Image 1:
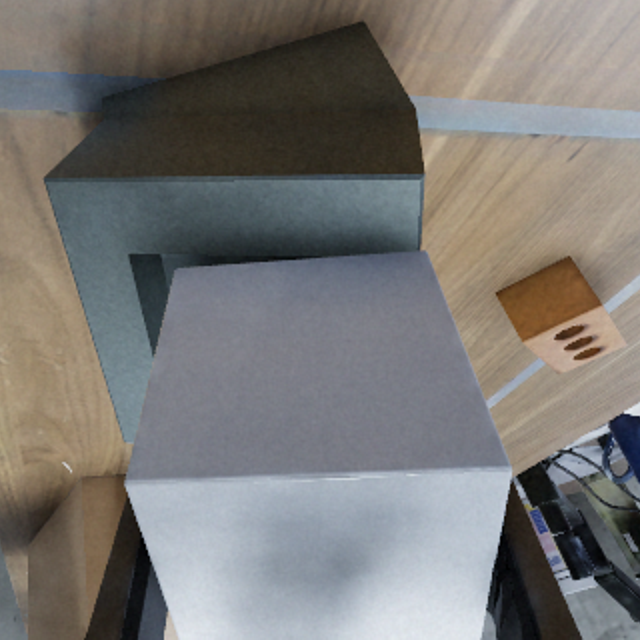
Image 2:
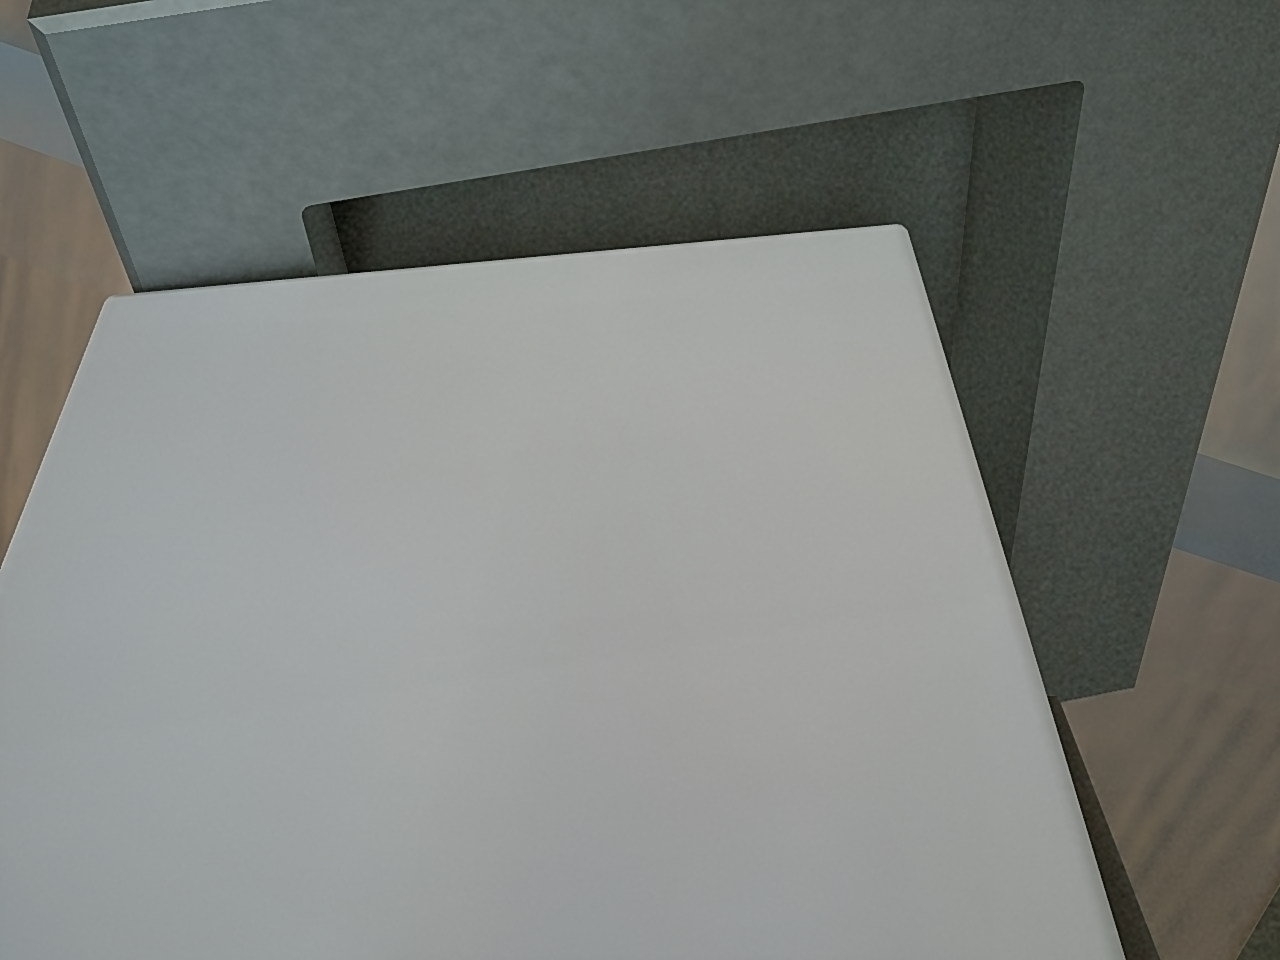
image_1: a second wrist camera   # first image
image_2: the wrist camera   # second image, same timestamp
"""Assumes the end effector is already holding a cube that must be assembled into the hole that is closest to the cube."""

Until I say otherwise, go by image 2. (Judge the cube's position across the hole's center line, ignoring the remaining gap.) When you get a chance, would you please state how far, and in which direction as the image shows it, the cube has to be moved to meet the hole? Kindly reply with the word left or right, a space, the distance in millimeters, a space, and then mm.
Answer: right 17.7 mm
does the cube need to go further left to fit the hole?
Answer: no
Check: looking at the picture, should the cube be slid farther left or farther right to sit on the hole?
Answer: Farther right
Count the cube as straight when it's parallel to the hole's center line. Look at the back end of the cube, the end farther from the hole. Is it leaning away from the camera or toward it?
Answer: Toward it
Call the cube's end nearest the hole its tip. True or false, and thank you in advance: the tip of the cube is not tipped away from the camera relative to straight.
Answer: False
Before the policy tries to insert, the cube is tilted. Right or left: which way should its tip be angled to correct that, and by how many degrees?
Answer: Left, 8 degrees
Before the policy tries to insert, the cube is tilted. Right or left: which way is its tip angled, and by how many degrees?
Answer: Right, 8 degrees
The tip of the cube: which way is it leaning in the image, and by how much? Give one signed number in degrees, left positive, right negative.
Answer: -8°
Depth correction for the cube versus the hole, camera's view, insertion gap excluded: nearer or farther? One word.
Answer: nearer
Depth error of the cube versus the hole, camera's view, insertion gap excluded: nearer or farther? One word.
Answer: farther
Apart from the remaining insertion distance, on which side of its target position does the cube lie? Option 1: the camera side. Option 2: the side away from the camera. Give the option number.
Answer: 2
